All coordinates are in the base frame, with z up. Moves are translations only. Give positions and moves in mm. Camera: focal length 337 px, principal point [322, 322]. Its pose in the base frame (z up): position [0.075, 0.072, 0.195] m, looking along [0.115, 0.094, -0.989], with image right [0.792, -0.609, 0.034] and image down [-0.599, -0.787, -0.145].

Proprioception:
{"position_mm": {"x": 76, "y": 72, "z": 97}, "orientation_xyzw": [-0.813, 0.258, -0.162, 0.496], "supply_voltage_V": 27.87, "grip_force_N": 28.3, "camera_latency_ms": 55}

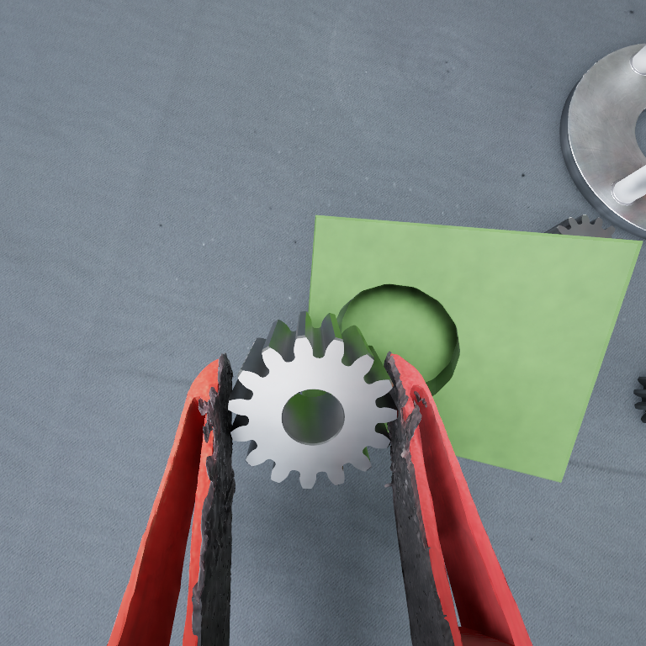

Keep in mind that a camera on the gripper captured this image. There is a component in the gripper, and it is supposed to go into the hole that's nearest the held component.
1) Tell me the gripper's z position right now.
97 mm
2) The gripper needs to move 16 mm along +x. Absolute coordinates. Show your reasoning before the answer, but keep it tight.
Now at {"x": 76, "y": 72, "z": 97}
Move by {"x": 16, "y": 0, "z": 0}
x: 76 + 16 = 92
y: 72 + 0 = 72
z: 97 + 0 = 97
Answer: {"x": 92, "y": 72, "z": 97}
